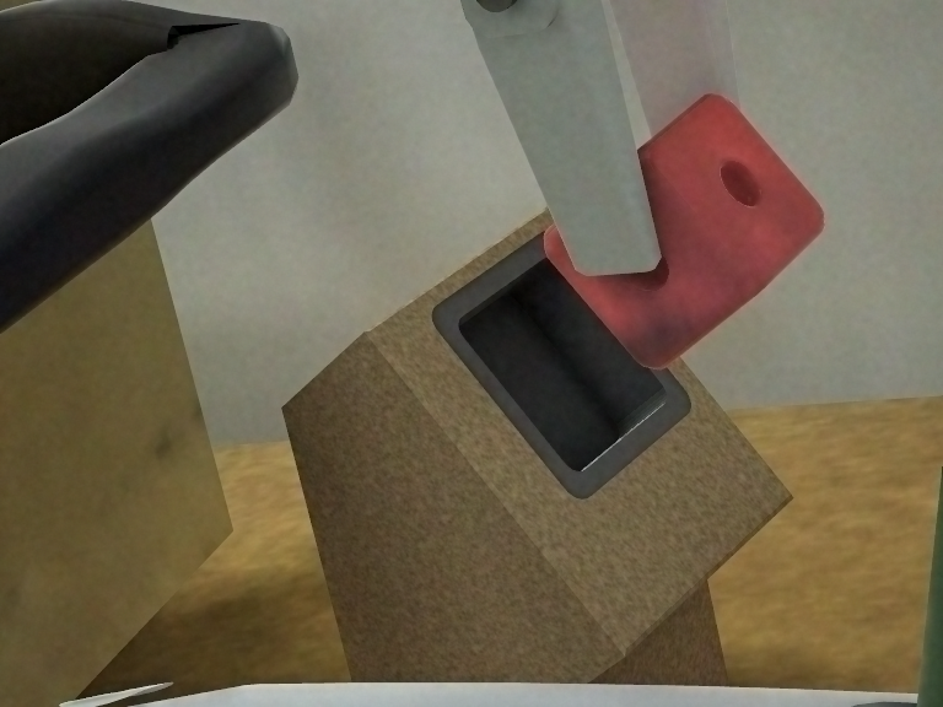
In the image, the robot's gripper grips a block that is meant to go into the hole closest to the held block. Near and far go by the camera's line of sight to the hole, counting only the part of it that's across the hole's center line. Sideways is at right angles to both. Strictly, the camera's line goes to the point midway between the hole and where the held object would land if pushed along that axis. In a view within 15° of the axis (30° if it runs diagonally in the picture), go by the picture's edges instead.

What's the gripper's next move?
Twist the block 3° clockwise, as seen from its tail end. Shift the block 4.3 mm down in the image. Then guide it straight in.
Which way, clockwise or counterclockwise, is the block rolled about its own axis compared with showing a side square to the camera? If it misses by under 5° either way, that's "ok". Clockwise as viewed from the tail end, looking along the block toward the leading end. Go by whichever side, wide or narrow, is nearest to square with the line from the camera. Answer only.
ok
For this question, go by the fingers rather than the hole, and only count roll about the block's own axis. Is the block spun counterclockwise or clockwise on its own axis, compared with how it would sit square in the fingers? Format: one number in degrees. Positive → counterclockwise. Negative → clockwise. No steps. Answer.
0
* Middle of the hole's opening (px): [564, 361]
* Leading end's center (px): [628, 278]
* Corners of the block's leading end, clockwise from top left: [530, 246], [611, 179], [722, 308], [646, 381]
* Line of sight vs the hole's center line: 50°
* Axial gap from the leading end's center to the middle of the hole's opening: 25.7 mm
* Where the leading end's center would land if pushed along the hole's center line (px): [548, 345]
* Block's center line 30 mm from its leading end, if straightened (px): [729, 193]
